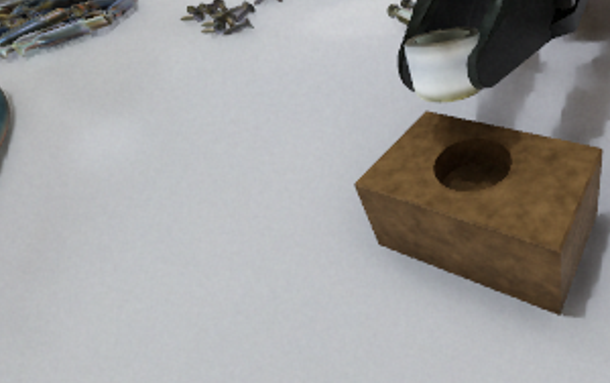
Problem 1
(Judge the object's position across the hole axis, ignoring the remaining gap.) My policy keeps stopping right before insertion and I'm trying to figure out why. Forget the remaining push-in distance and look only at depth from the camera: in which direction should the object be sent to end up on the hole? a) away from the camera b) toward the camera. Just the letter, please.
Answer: b

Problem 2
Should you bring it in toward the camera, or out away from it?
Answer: In toward the camera

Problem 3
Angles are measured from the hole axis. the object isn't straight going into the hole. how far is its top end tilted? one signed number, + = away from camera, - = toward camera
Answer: +13°

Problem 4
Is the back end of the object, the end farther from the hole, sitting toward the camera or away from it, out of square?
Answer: Away from it

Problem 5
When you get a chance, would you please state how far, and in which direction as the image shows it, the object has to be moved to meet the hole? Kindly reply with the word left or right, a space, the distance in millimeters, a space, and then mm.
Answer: right 1.6 mm

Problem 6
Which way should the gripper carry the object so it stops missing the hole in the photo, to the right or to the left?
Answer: It should carry it to the right.

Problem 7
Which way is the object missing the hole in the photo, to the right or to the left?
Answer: It's missing it to the left.
